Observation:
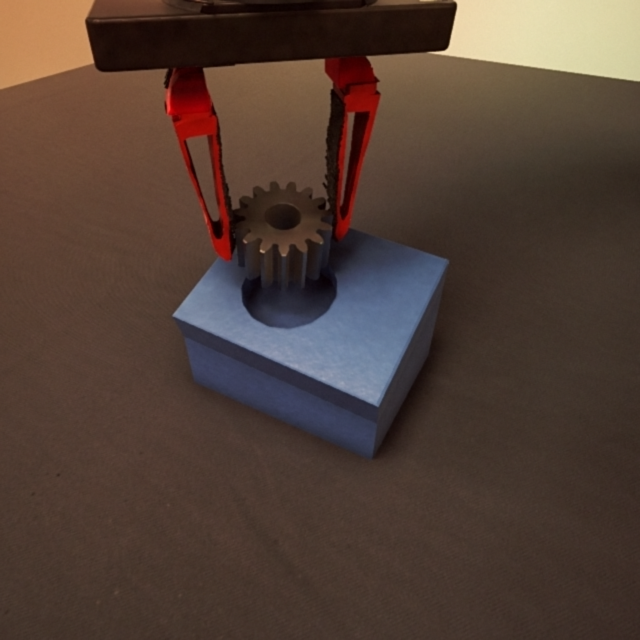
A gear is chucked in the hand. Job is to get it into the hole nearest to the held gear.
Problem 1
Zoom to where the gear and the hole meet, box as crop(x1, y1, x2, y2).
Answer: crop(190, 170, 370, 350)
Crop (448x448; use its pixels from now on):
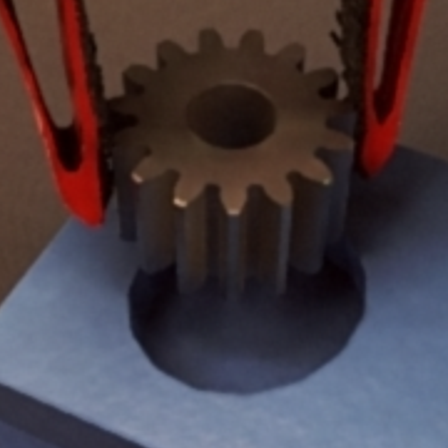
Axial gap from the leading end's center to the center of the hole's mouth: 7.2 mm
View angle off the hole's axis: 38°
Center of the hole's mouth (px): (246, 292)
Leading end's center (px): (230, 209)
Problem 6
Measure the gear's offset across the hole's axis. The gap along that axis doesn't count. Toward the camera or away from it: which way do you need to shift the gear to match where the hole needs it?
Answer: Toward
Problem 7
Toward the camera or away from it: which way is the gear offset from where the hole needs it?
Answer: Away
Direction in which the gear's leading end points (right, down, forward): [-0.07, 0.52, 0.85]
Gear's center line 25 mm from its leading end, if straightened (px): (210, 112)
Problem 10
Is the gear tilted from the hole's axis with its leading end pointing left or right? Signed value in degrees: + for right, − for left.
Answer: -8
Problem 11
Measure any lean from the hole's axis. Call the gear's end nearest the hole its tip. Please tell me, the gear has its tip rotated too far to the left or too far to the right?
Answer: Too far to the left.
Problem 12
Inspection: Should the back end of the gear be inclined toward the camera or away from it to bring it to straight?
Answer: The back end should be inclined 3° away from the camera.
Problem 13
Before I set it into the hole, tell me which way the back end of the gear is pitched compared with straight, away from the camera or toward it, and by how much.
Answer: Toward the camera by 3°
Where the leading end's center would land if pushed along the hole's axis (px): (235, 234)
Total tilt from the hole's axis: 9°
